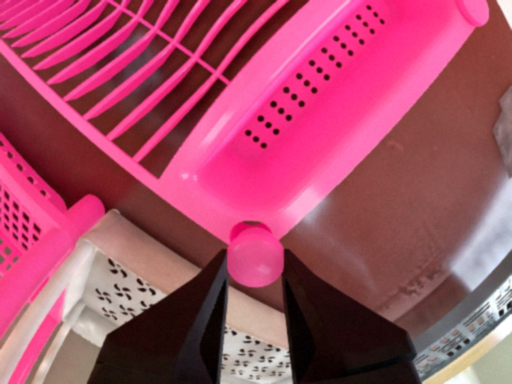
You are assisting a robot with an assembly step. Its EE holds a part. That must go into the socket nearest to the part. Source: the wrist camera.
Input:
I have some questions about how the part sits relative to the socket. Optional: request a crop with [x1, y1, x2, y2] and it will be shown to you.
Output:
[200, 200, 310, 310]
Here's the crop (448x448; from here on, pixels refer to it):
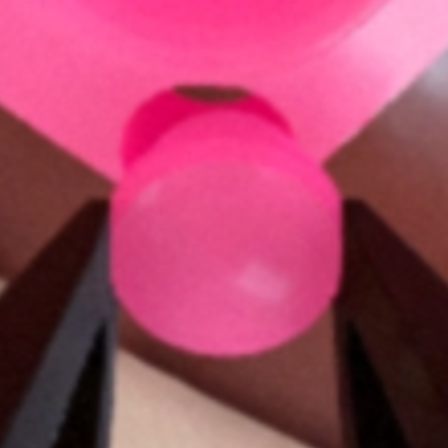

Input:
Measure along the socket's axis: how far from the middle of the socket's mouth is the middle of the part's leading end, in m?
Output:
0.003 m

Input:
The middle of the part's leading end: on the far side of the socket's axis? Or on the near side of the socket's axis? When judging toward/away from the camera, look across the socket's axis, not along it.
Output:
Far side

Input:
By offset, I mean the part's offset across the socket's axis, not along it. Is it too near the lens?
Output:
No

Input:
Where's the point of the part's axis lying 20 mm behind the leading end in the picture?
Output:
[225, 264]

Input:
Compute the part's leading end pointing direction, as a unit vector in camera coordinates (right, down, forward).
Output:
[-0.01, -0.25, 0.97]

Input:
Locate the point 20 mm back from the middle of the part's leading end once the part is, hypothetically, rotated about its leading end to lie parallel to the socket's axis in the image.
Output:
[223, 288]

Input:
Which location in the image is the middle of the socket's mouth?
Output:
[208, 154]

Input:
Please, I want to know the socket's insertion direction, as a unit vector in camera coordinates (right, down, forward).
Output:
[0.01, -0.42, 0.91]

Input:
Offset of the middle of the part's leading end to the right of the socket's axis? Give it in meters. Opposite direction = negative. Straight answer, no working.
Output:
0.002

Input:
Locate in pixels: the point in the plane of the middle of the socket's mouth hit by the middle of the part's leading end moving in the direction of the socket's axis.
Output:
[225, 171]

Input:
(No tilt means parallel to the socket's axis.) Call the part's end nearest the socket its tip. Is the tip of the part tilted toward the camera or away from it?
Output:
away

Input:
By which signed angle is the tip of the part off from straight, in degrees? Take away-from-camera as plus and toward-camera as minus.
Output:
+10.2°

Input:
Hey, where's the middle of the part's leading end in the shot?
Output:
[225, 185]

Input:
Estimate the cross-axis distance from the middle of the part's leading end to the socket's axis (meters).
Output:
0.004 m
